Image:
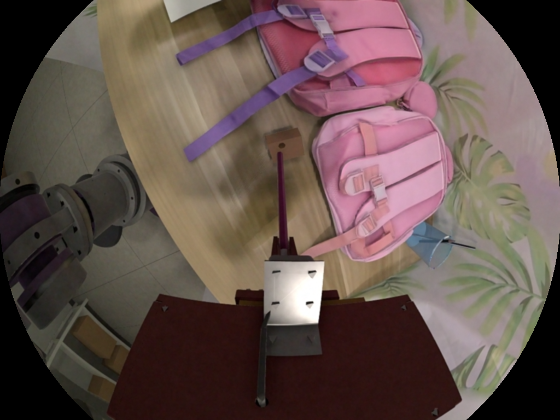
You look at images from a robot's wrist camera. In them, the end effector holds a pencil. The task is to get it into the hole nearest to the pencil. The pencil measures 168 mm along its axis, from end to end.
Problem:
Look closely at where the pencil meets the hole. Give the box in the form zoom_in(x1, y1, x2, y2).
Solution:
zoom_in(230, 100, 330, 200)
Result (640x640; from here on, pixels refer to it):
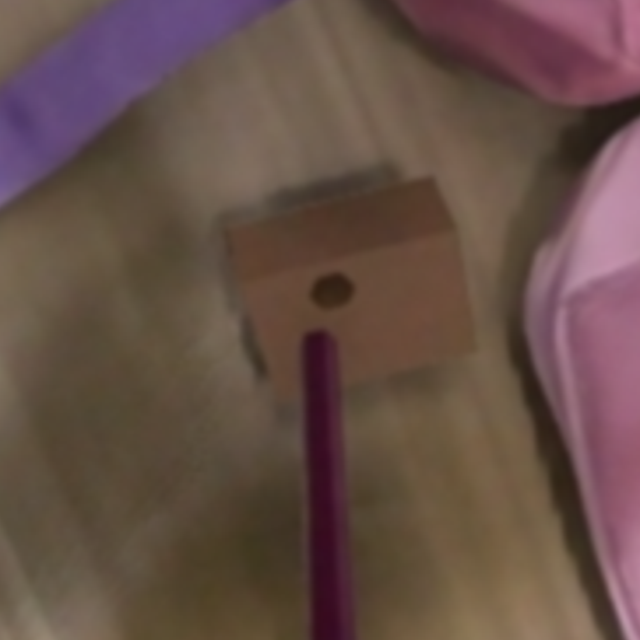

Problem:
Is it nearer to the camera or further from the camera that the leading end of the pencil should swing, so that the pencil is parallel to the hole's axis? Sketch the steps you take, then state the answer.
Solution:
If it were straight, the pencil would be seen about 40° from end-on
It's seen about 34° from end-on
Its rear end leans 40 - 34 = 6° nearer to the camera, so its leading end points further from the camera
=> Nearer

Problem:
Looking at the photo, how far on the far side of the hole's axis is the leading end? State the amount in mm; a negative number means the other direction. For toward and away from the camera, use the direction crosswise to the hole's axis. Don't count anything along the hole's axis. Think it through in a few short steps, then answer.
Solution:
Leading end at (318,343), hole at (332,291)
Gap along the axis ≈ 11.5 mm
Pushed straight in, it lands at (309,312)
Its miss has a component of 13.9 px further from the camera
Scale that way ≈ 3.51 px/mm
Offset = 13.9 / 3.51 = 4.0 mm
=> 4.0

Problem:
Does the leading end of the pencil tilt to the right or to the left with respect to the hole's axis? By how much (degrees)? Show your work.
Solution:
Leading end at (318,343)
50 mm back along its center line: (325,493)
If it were straight, that would be at (361,505)
The difference has a component of 31.4 px to the left
At about 5.35 px/mm, that's 31.4 / 5.35 = 5.9 mm
Its rear end leans asin(5.9 / 50) = 7° that way, so its leading end points to the right
=> Right, 7 degrees

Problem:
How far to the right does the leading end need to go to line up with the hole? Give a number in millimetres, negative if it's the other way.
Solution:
6.0

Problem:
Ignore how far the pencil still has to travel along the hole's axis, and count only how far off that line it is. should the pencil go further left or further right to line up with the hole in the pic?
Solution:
further right
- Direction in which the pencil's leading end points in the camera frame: [-0.03, -0.77, 0.63]
